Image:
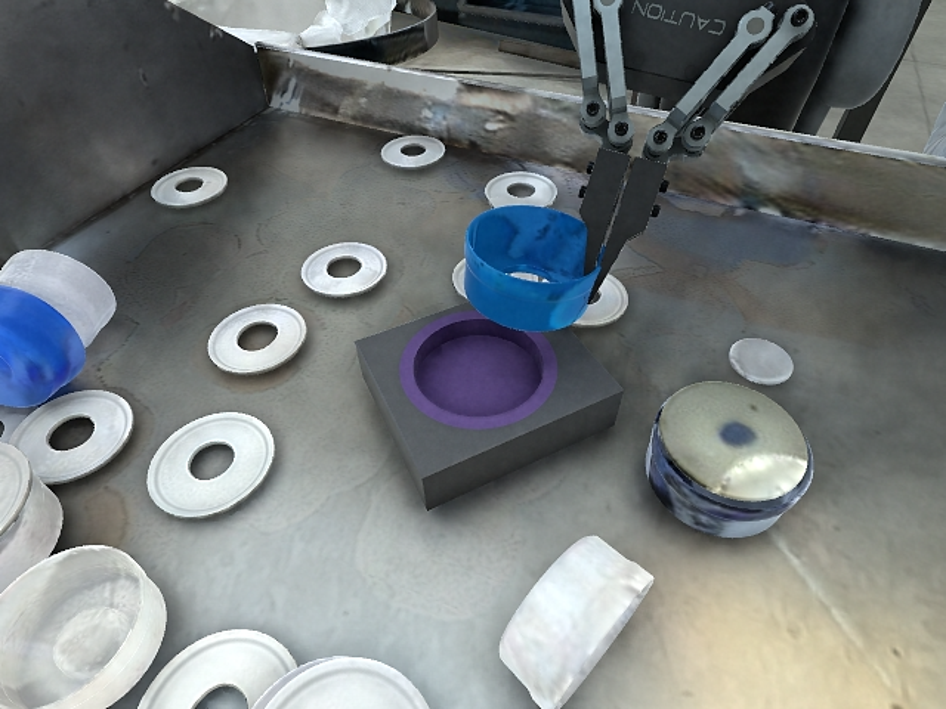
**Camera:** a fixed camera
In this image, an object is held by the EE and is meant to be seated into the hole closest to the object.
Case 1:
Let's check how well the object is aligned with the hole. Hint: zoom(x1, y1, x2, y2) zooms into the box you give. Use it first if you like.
zoom(380, 190, 690, 500)
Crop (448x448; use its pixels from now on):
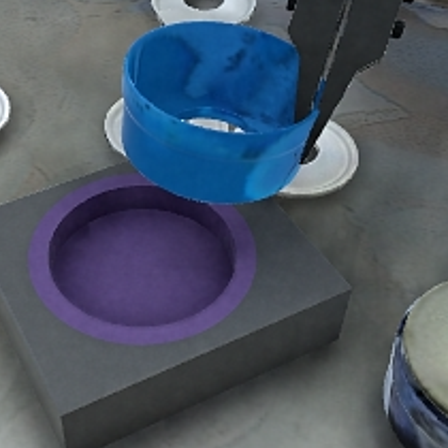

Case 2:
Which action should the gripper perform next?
Swing the object's top 6 degrees left and 4 degrees to the near side, pivoting on its bottom. Move the object 21.0 mm left and 20.4 mm to the near side. Then push it straight in.
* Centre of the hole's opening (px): [142, 250]
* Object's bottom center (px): [210, 148]
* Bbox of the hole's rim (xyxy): [48, 185, 236, 327]
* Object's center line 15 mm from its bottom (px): [217, 109]
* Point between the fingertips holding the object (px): [294, 170]
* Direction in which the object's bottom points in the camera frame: [-0.09, 0.72, 0.69]
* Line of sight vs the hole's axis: 42 degrees
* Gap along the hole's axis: 26.5 mm
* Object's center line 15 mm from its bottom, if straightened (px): [212, 111]
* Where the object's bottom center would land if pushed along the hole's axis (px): [206, 207]
